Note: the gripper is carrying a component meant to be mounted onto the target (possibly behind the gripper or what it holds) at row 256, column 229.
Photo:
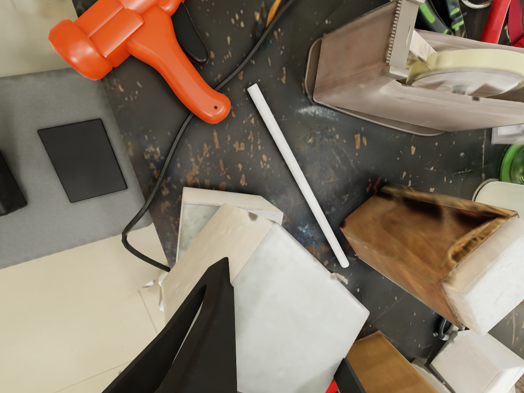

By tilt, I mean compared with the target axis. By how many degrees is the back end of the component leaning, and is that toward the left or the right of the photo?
10°, toward the right.
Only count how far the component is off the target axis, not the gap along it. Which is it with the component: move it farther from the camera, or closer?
Move it closer to the camera, 3.5 mm.
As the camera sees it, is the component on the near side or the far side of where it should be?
the far side
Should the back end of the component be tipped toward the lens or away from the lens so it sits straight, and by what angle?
Away from the lens, 5°
